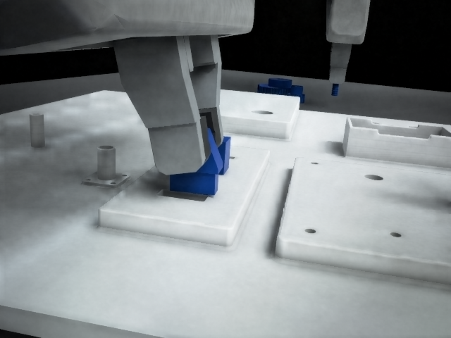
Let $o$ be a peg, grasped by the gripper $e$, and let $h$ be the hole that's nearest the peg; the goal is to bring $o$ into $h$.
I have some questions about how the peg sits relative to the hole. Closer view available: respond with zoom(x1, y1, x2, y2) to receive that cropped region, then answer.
zoom(130, 140, 270, 280)
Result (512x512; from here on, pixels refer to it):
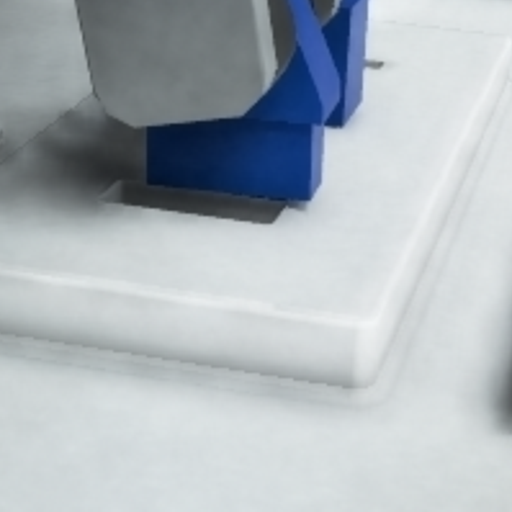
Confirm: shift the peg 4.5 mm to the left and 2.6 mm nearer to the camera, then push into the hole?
Yes. It's already straight, so go ahead.
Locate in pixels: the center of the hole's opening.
[193, 200]
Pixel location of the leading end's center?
[235, 182]
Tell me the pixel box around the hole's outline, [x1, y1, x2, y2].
[96, 178, 288, 224]
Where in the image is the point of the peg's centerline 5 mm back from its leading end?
[235, 140]
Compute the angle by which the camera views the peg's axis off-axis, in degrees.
70 deg
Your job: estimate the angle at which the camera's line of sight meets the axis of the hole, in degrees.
70 deg
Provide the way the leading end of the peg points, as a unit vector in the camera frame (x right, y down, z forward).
[-0.04, 0.95, 0.30]
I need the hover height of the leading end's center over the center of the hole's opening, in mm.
1.3 mm
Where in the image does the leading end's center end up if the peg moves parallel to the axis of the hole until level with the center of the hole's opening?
[234, 194]
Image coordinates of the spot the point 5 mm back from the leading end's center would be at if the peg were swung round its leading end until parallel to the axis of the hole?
[237, 140]
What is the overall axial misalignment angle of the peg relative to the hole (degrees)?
2 deg
